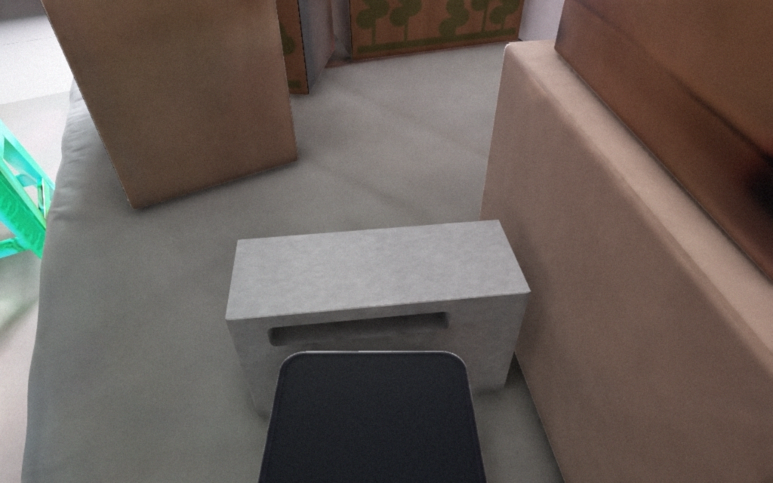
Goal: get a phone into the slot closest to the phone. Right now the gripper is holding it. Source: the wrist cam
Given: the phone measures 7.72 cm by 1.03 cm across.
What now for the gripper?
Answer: Tilt the phone's rear end 6° right and 5° away from the camera, pivoting on its leading end. Move the phone 0.0044 m left and 0.0042 m towards the camera. Then slide it straight in.
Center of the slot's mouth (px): [360, 329]
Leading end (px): [373, 356]
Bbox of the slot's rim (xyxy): [265, 310, 451, 346]
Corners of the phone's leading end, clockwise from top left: [293, 349], [453, 348], [451, 363], [295, 364]
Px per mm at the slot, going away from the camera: 1.4
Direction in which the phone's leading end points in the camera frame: [-0.02, -0.61, 0.80]
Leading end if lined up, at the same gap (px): [362, 352]
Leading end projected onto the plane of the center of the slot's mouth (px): [370, 333]
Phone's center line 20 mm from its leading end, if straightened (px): [378, 398]
